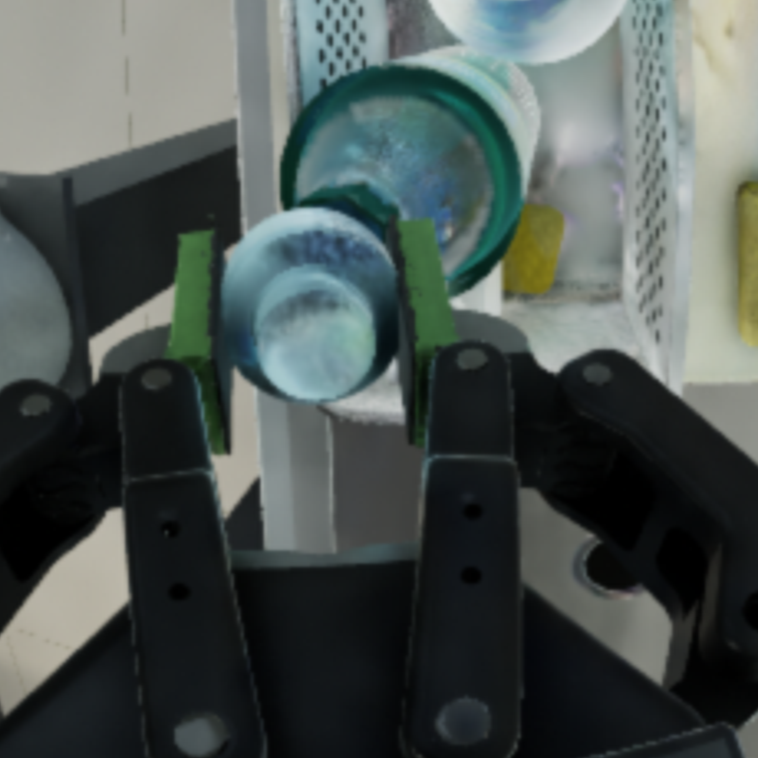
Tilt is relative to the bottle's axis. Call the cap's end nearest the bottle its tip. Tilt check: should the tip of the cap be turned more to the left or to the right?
right
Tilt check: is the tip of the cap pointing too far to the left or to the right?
left
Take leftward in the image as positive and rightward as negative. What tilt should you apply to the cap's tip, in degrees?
-20°
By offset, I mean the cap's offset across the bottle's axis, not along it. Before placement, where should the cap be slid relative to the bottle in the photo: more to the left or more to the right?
It should be slid more to the left.
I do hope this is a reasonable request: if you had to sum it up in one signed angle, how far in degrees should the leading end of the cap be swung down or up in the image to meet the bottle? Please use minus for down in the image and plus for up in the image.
+5°
